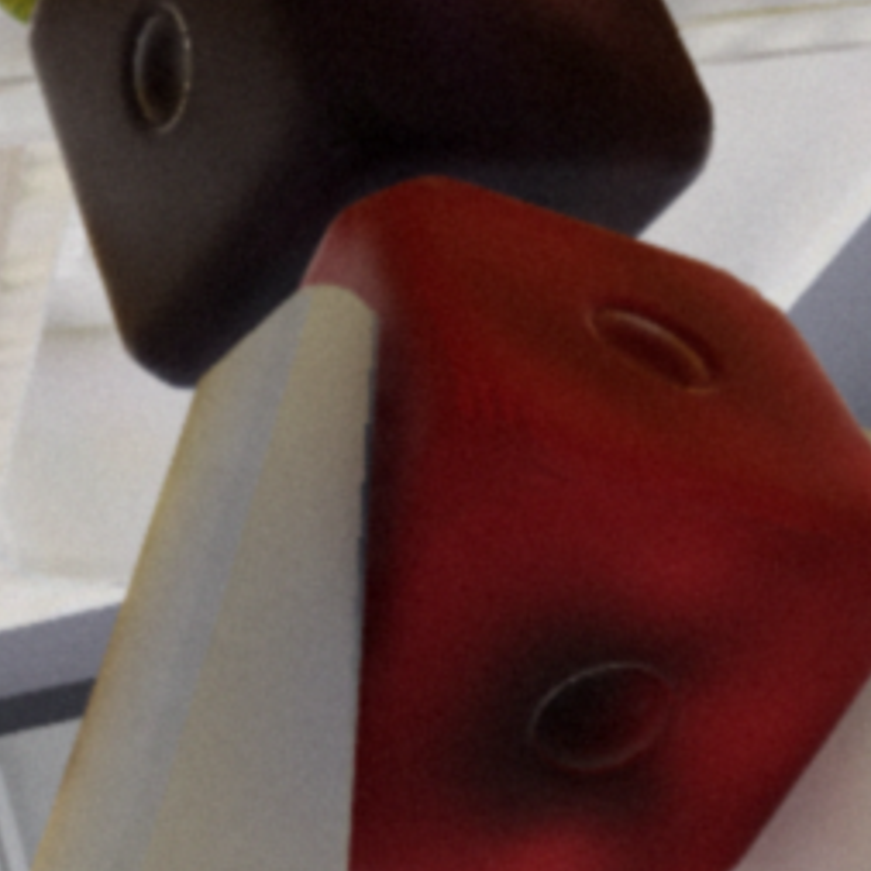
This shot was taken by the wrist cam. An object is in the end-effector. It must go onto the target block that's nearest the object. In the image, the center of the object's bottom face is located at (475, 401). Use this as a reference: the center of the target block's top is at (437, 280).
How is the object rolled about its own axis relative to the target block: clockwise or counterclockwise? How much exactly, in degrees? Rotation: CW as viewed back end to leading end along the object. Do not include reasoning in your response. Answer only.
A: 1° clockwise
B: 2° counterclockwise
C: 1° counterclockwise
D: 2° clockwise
D

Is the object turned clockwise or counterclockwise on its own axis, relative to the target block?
Clockwise

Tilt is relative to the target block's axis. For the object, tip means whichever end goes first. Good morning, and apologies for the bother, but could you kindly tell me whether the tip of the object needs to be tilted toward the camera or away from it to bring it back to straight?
Toward

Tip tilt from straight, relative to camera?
28° away from the camera.

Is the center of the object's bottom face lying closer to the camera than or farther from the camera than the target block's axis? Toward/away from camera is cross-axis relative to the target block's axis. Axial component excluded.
Closer

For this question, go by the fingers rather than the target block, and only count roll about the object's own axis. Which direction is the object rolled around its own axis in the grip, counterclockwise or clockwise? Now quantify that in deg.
2° clockwise
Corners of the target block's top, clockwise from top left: (353, 128), (735, 157), (500, 394), (141, 403)
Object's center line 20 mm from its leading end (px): (548, 583)
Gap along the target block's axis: 11.9 mm
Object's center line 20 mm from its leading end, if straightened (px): (573, 658)
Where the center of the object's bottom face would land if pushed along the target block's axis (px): (421, 259)
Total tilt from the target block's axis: 28°
